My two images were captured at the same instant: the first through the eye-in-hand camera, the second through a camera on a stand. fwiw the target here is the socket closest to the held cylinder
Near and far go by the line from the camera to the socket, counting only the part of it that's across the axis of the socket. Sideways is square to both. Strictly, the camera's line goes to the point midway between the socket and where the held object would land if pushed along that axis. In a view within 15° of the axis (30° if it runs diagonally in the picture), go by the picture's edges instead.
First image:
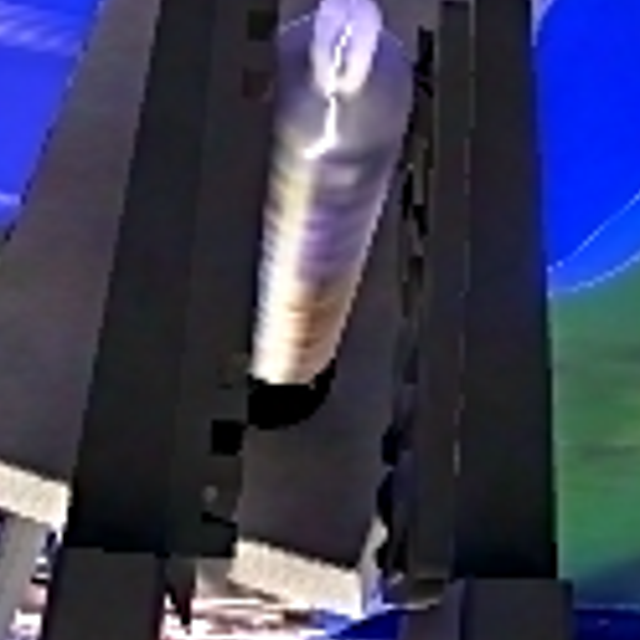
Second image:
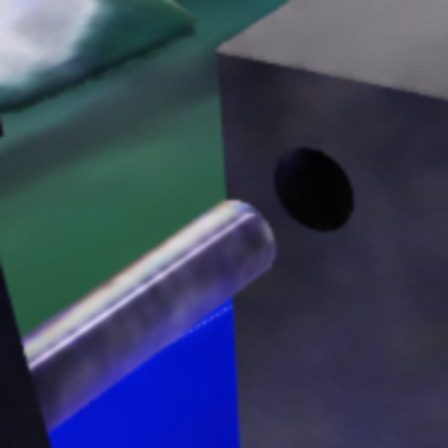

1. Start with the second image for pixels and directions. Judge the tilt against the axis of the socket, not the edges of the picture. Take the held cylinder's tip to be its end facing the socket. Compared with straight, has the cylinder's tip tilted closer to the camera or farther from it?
Closer to the camera.

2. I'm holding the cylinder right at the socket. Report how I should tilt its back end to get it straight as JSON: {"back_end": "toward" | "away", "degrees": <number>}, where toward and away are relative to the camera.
{"back_end": "toward", "degrees": 6}

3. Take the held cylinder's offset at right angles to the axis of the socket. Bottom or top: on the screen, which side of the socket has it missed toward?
top

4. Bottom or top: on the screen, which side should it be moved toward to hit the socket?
bottom

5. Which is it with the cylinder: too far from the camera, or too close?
Too far from the camera, 1.6 mm.

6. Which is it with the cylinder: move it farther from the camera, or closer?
Move it closer to the camera, 1.6 mm.

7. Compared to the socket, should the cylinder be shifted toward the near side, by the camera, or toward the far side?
Toward the near side, 1.6 mm.
